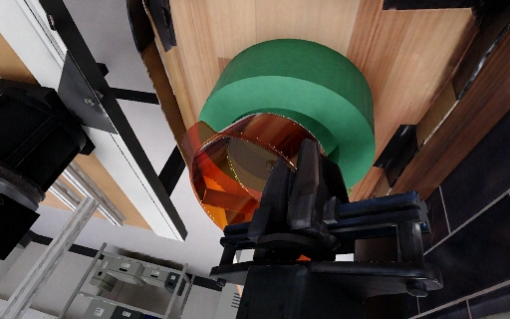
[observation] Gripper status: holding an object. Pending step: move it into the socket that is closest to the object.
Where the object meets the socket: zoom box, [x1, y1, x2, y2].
[160, 30, 390, 260]
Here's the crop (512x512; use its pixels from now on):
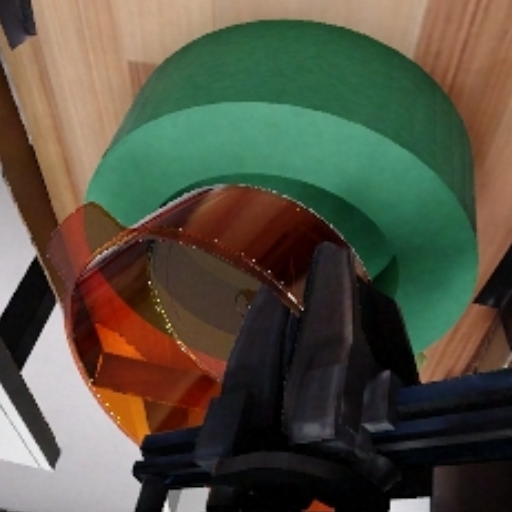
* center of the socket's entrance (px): (266, 272)
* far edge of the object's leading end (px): (227, 383)
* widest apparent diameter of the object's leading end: 255 px
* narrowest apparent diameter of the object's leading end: 192 px
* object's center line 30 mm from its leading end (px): (207, 358)
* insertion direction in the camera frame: [0.24, -0.76, 0.60]
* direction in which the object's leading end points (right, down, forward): [0.48, -0.49, 0.73]
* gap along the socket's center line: 14.6 mm
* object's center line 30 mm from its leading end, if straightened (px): (234, 386)
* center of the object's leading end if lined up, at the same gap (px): (258, 307)
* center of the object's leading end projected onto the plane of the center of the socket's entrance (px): (263, 267)

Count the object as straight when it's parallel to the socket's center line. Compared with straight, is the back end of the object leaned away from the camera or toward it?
Toward the camera

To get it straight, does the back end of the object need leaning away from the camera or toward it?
Away from the camera

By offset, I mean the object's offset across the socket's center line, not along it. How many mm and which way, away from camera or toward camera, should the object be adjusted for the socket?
2.5 mm away from the camera.
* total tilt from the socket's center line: 22°
